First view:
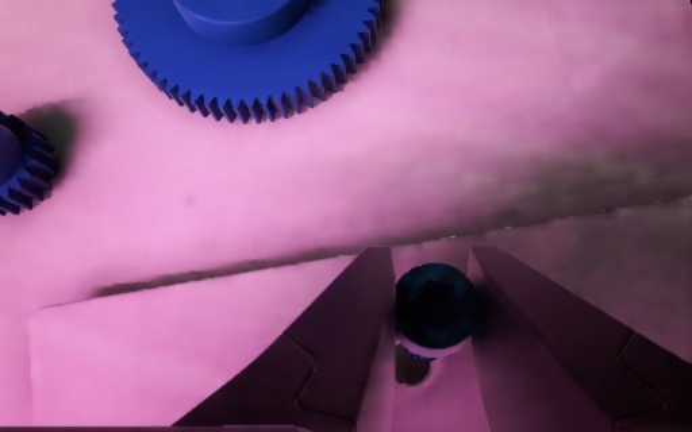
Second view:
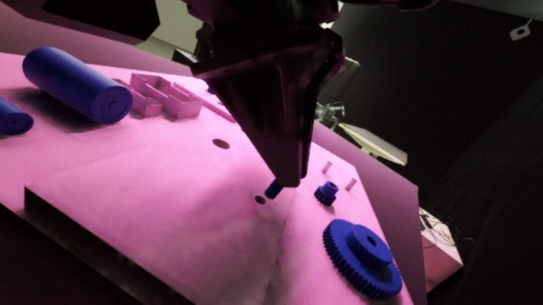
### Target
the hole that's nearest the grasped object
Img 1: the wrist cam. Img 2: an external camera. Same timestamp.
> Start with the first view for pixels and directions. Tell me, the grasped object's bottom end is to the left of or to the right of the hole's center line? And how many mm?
Right, 2.5 mm

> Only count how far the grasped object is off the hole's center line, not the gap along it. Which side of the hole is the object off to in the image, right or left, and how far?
Right, 2.5 mm

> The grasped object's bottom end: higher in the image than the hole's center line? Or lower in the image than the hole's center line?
Higher

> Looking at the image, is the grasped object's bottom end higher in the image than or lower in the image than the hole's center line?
Higher

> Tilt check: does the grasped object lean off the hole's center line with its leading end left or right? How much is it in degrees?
Left, 1 deg

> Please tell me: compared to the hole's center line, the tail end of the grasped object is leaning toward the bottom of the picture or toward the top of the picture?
Up

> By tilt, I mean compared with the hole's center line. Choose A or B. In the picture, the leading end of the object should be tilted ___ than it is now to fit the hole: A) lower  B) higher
B
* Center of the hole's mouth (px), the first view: (410, 361)
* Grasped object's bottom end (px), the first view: (424, 339)
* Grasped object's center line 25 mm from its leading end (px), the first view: (433, 309)
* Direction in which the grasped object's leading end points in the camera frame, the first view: [0.05, 0.34, 0.94]
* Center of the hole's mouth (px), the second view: (260, 200)
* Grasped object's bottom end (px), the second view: (269, 195)
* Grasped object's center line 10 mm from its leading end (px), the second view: (277, 185)
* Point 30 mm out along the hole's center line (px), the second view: (280, 166)
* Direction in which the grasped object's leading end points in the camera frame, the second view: [-0.55, 0.73, 0.41]
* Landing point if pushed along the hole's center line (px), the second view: (263, 204)
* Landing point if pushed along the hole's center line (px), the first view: (422, 341)

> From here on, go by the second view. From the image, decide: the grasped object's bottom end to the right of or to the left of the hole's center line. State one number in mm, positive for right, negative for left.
+3.4

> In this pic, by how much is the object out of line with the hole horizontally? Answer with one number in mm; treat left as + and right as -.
-3.4 mm
